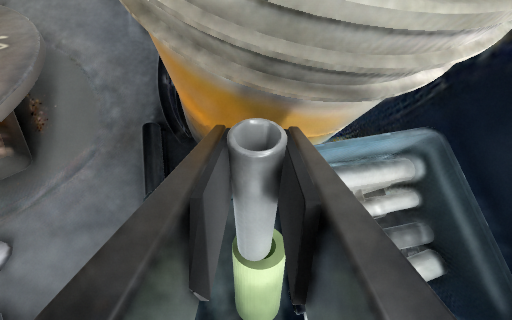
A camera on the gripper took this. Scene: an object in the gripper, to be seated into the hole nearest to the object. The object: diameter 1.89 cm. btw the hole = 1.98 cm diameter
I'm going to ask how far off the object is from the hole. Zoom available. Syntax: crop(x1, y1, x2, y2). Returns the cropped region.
crop(150, 120, 350, 320)
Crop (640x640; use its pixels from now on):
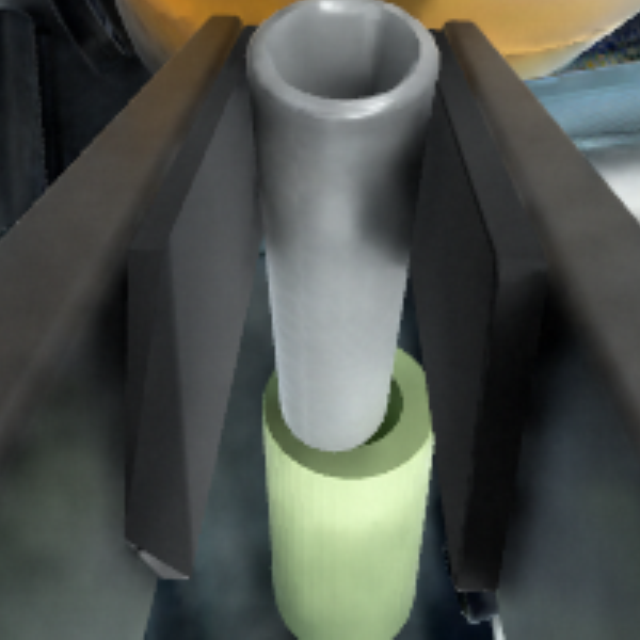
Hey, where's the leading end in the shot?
(333, 398)
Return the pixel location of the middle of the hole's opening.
(349, 399)
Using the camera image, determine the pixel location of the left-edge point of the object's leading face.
(280, 397)
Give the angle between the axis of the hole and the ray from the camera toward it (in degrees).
38°
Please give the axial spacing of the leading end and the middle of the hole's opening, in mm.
5 mm
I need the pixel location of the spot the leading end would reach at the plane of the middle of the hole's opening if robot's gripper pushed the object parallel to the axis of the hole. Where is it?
(333, 417)
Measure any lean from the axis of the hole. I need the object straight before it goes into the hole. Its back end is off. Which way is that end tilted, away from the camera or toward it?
Toward the camera.
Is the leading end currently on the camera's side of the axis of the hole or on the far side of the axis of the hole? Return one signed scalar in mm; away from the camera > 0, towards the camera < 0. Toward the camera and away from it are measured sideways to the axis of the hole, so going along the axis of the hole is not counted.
-4
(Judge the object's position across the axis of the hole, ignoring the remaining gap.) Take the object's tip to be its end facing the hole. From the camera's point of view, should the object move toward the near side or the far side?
Toward the far side.
